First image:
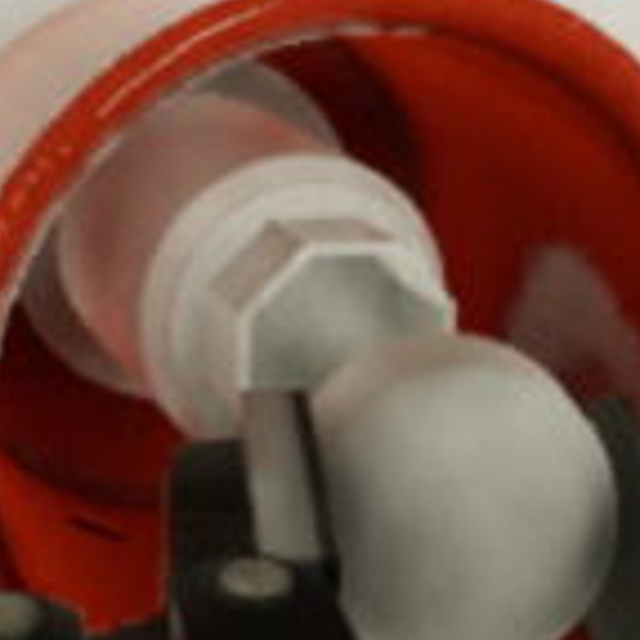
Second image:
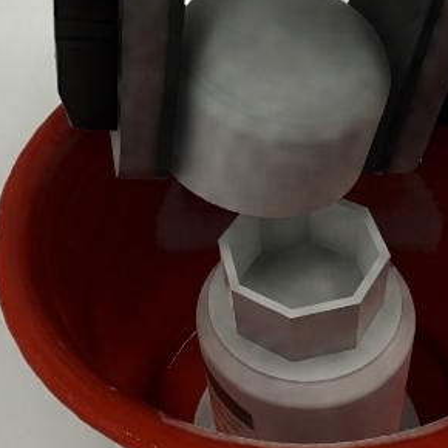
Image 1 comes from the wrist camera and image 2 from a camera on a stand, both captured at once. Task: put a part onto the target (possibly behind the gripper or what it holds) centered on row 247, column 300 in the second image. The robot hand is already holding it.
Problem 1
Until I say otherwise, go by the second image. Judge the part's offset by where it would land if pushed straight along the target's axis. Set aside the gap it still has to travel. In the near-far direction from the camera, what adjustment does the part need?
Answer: Move it nearer the camera.
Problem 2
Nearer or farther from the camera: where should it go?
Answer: nearer
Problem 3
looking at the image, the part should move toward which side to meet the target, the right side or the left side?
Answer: the right side
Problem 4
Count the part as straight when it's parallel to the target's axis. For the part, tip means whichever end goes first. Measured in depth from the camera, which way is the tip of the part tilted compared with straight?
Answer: Away from the camera
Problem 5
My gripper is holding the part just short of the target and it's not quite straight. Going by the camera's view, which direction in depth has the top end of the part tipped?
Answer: Toward the camera
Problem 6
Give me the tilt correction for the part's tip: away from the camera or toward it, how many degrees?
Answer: Toward the camera, 6°
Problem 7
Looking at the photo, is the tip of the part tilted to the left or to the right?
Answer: To the left.
